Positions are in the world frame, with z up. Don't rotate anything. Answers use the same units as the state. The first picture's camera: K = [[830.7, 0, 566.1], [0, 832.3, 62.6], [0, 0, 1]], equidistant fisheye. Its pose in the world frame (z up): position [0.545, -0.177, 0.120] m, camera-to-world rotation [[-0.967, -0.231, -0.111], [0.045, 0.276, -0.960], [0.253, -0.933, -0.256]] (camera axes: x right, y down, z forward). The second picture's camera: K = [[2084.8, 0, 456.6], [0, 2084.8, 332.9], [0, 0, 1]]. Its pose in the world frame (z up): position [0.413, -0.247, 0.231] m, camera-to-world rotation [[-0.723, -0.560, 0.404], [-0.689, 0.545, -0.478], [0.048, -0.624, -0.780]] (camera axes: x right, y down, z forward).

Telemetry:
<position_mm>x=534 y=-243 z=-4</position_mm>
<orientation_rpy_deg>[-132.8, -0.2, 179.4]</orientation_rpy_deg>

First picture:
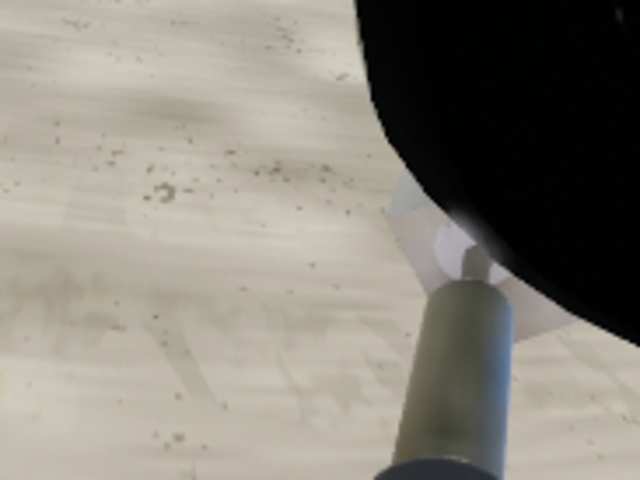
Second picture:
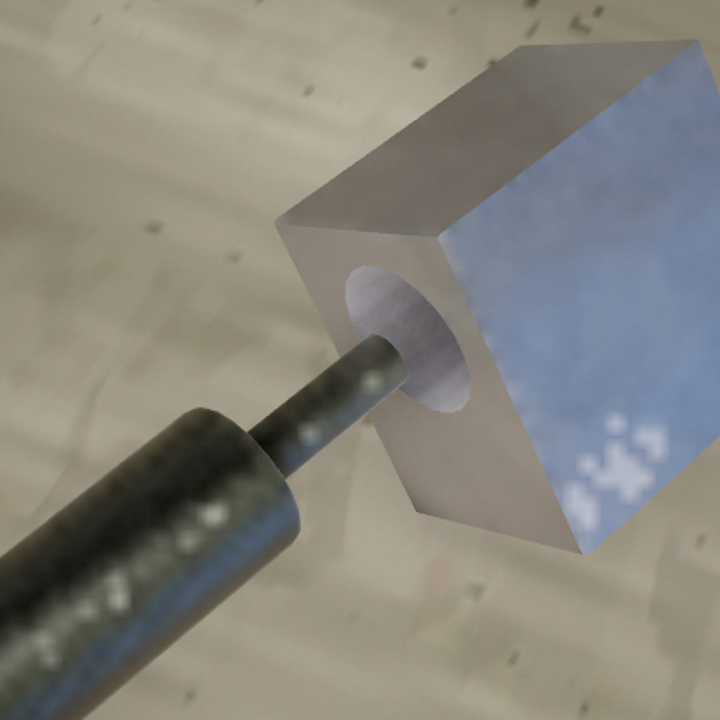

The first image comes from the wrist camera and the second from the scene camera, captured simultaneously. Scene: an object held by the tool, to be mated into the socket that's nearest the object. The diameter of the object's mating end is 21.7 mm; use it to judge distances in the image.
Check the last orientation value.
[-132.8, -0.2, 179.4]

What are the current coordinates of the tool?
x=534 y=-243 z=-4
